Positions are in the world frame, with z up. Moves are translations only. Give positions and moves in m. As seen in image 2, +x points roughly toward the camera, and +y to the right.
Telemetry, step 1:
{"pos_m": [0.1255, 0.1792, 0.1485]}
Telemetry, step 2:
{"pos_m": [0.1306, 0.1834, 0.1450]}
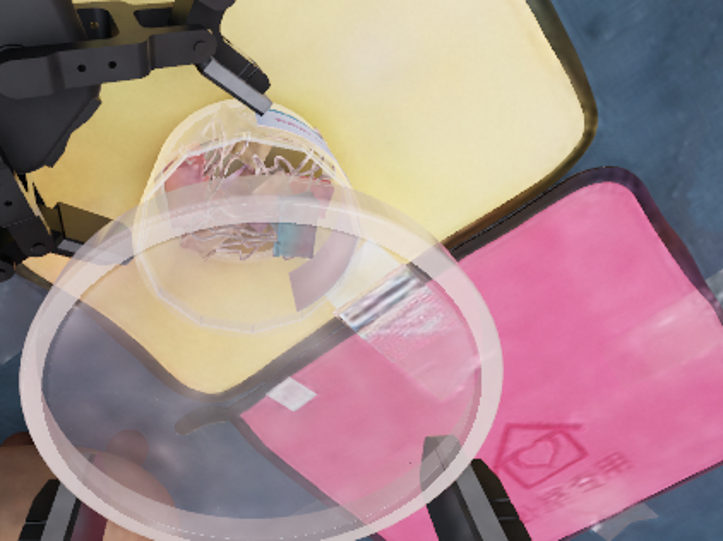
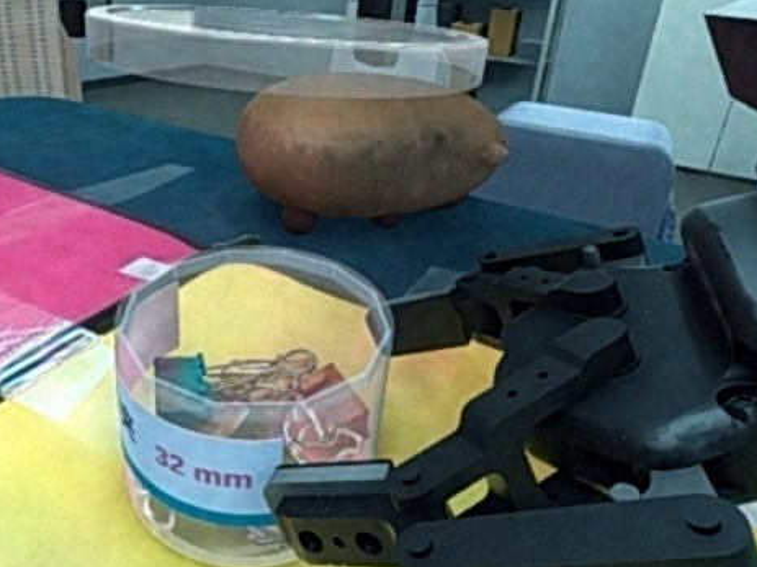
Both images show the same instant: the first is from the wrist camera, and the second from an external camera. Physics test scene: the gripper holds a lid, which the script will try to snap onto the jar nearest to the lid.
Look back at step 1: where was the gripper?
[0.1255, 0.1792, 0.1485]
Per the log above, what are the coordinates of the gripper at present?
[0.1306, 0.1834, 0.1450]
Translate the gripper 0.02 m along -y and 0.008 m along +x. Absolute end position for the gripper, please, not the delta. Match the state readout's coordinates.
[0.1386, 0.1634, 0.1450]
